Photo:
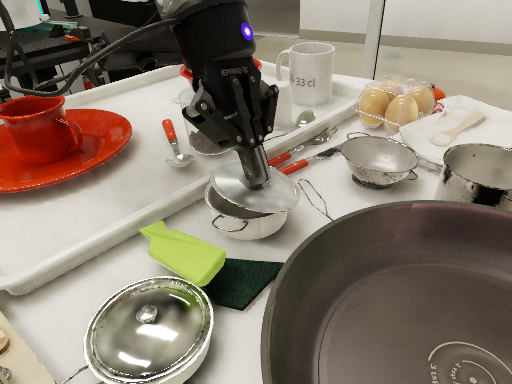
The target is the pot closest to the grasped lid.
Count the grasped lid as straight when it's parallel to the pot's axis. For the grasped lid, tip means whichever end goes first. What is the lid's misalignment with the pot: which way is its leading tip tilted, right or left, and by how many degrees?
Left, 17 degrees
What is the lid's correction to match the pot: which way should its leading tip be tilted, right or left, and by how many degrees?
Right, 17 degrees
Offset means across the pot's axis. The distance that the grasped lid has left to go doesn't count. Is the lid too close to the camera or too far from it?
Too close
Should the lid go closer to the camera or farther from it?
Farther
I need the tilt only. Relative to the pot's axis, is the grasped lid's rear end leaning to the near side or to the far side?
far side
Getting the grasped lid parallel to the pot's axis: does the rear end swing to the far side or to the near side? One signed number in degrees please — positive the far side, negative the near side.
-3
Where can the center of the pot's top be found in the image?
x=248, y=190
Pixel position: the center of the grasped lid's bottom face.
x=255, y=185
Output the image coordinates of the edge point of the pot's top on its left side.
x=203, y=193
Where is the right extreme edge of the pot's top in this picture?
x=292, y=188
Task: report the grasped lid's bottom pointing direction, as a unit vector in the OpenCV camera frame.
[-0.24, 0.82, 0.51]
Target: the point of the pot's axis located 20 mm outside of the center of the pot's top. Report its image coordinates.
x=247, y=176
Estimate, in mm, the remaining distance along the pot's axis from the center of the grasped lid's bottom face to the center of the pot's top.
17.9 mm
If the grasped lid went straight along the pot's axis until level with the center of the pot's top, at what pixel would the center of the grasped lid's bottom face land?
x=255, y=198
